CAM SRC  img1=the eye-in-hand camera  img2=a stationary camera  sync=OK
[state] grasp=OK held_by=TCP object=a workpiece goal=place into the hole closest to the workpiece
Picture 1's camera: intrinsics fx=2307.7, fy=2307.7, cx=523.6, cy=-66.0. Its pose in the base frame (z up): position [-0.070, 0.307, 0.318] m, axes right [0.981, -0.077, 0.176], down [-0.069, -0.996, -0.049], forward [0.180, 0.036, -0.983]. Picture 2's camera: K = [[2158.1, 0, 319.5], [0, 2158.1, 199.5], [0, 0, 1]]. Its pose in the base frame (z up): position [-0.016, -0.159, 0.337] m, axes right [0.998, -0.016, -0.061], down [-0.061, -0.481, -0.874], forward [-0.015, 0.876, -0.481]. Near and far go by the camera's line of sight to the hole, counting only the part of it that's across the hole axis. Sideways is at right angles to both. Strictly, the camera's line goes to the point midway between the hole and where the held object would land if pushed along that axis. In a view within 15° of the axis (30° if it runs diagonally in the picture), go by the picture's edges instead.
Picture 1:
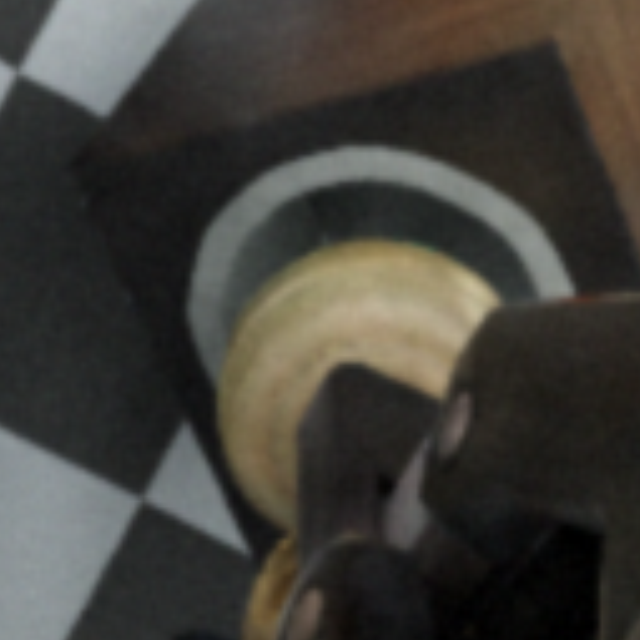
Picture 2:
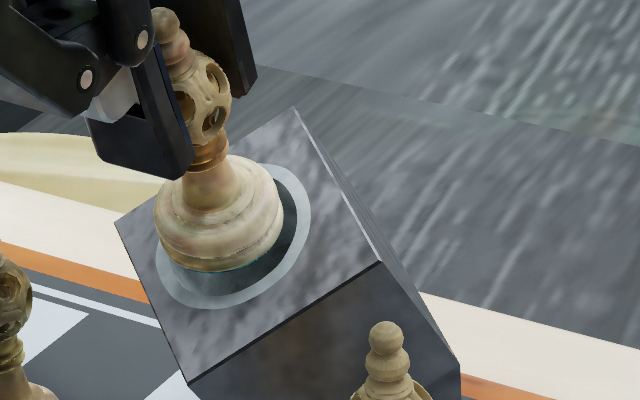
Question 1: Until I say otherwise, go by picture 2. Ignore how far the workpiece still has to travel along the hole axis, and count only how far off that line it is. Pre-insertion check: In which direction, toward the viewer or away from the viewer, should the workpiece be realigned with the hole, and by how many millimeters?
Away from the viewer, 1 mm
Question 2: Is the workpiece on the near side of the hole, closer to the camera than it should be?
Yes
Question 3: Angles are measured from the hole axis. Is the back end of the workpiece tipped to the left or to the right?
right
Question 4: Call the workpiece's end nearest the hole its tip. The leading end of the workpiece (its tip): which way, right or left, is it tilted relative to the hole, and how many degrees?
Left, 15°
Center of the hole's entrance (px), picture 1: (384, 328)
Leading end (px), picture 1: (373, 371)
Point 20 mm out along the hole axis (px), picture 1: (333, 444)
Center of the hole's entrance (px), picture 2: (232, 234)
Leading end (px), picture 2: (223, 227)
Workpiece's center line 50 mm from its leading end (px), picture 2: (176, 75)
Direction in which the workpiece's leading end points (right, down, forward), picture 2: [0.17, 0.66, 0.73]
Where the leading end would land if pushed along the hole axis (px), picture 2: (233, 239)
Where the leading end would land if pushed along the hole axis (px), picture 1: (386, 341)
